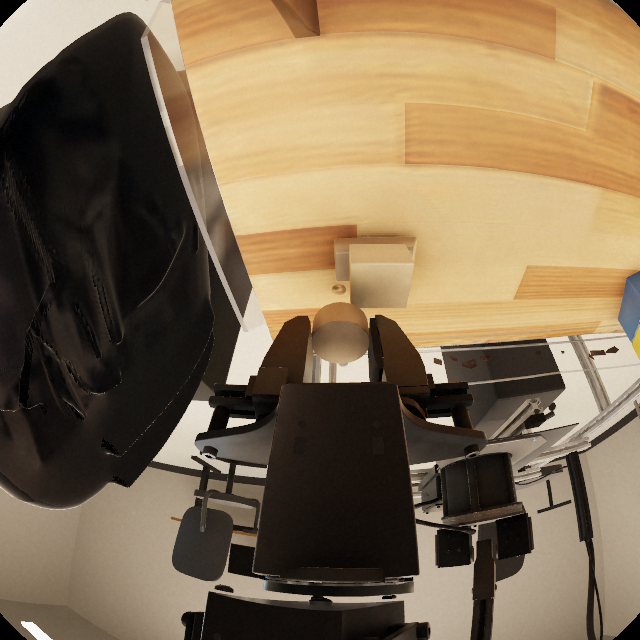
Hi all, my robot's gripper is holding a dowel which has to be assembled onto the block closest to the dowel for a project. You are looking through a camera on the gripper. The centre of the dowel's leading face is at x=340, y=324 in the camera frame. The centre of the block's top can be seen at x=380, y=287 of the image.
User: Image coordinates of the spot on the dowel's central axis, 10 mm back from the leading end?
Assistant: x=340, y=337
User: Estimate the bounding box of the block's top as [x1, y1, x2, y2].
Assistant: [350, 263, 415, 309]
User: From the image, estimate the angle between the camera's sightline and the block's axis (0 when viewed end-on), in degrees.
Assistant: 43 deg
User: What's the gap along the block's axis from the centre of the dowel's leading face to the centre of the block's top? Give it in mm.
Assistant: 9.3 mm
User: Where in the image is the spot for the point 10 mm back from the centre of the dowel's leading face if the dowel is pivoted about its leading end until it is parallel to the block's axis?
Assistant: x=340, y=340
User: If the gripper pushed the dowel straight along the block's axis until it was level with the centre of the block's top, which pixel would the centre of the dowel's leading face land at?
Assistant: x=340, y=310
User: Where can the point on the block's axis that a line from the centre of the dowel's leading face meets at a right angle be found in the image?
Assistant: x=382, y=301
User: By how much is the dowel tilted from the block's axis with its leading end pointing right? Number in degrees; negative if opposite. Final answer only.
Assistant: -1
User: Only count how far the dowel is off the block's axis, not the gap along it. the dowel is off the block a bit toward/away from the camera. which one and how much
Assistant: away, 13.8 mm
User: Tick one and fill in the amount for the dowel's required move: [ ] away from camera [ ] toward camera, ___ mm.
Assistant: Toward camera, 13.8 mm
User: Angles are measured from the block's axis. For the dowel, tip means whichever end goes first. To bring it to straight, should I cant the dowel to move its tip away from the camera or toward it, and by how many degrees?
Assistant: Tip toward the camera, 10°
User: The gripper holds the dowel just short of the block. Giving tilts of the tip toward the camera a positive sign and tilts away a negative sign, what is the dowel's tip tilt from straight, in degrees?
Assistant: -10°
